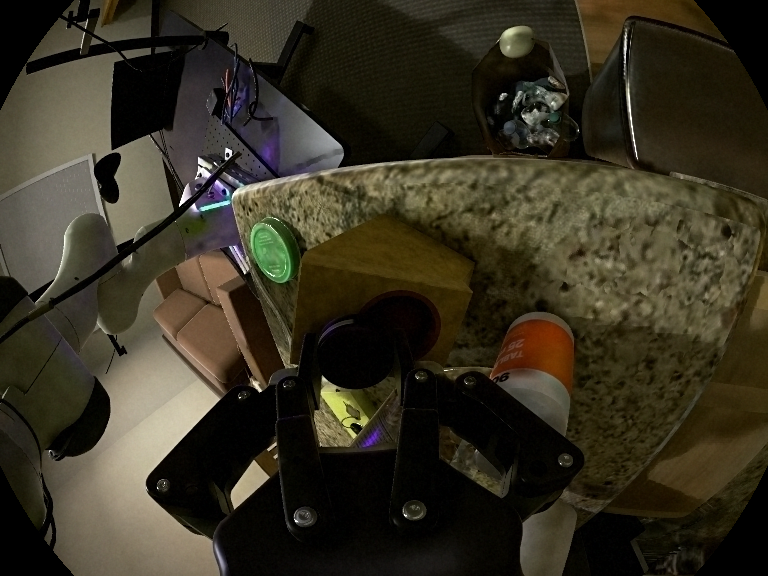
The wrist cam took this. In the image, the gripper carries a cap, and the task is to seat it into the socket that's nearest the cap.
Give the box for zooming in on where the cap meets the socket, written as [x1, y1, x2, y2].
[260, 220, 560, 520]
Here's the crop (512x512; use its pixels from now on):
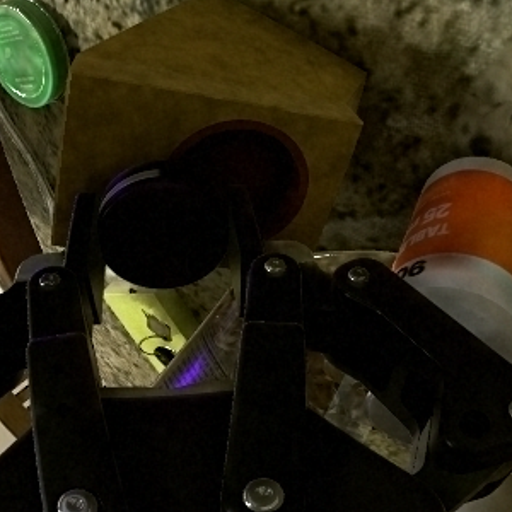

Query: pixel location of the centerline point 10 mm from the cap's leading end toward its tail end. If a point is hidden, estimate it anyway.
[163, 233]

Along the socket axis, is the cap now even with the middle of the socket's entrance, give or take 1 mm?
Yes

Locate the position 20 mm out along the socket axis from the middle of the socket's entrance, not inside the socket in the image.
[246, 226]

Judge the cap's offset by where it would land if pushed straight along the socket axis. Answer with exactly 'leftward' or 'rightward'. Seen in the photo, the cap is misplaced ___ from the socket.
leftward

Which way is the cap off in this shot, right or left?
It's off to the left.

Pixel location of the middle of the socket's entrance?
[235, 189]

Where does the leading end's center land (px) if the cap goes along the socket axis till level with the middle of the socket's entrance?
[162, 213]

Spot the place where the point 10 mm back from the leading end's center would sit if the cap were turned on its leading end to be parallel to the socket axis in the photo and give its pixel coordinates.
[163, 233]

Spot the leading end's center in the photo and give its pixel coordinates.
[162, 214]

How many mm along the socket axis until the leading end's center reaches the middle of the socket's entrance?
0.6 mm

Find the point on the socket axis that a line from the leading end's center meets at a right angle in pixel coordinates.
[235, 190]

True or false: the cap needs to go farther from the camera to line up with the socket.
False

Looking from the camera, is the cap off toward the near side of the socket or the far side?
Far side
